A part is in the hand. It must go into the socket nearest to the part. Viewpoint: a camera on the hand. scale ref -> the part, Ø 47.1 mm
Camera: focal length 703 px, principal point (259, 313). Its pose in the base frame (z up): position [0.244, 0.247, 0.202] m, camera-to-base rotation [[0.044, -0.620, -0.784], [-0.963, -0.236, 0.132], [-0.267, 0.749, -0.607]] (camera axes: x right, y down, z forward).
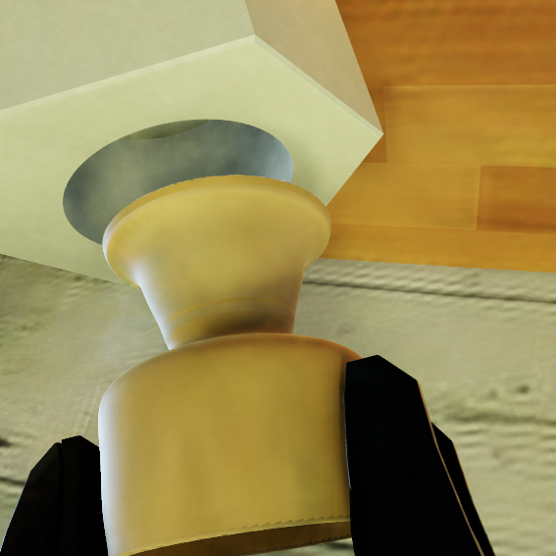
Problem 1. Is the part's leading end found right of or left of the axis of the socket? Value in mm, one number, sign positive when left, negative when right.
-5.2

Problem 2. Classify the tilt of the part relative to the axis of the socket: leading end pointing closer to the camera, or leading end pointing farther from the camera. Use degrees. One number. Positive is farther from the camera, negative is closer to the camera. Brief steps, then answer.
Leading end at (218, 238)
50 mm back along its center line: (252, 508)
If it were straight, that would be at (282, 503)
The difference has a component of 0.7 px closer to the camera
At about 0.68 px/mm, that's 0.7 / 0.68 = 1.0 mm
Its tail end leans asin(1.0 / 50) = 1° that way, so its leading end points farther from the camera
So: +1

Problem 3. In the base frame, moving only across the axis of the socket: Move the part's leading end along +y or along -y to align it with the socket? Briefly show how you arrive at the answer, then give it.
Move right ≈ -5.2 mm, along [0.14, -0.87, -0.46]
Move farther from the camera ≈ 11.1 mm, along [-0.95, 0.00, -0.30]
y: -5.2 × -0.87 + 11.1 × 0.0 = 4.5 mm
So: +y

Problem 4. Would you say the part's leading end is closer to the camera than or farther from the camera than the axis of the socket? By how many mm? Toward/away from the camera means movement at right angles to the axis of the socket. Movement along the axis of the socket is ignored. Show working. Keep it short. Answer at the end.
Leading end at (218, 238), socket at (181, 194)
Gap along the axis ≈ 18.0 mm
Pushed straight in, it lands at (198, 159)
Its miss has a component of 30.0 px closer to the camera
Scale that way ≈ 2.72 px/mm
Offset = 30.0 / 2.72 = 11.0 mm
So: Closer, 11.0 mm

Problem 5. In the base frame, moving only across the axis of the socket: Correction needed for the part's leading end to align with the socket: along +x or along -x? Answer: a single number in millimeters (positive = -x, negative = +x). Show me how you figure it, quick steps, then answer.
Move right ≈ -5.2 mm, along [0.14, -0.87, -0.46]
Move farther from the camera ≈ 11.1 mm, along [-0.95, 0.00, -0.30]
x: -5.2 × 0.14 + 11.1 × -0.95 = -11.3 mm
So: +11.3

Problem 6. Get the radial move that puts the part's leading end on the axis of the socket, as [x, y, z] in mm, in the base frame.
[-11.3, 4.5, -1.0]

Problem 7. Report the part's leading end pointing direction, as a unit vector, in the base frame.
[0.26, 0.39, -0.88]

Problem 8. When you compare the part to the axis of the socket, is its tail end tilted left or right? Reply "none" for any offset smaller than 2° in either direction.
Left

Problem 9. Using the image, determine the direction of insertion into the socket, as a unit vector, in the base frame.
[0.27, 0.49, -0.83]

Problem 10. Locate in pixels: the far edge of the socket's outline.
(195, 246)

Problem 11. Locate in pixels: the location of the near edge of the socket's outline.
(162, 123)

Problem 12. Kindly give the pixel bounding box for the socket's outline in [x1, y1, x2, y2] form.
[63, 119, 292, 252]

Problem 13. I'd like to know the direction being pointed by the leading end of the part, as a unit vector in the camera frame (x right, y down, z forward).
[-0.13, -0.91, 0.38]

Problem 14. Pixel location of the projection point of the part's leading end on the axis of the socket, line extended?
(198, 269)

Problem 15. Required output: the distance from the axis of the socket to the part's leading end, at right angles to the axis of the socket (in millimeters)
12.2 mm
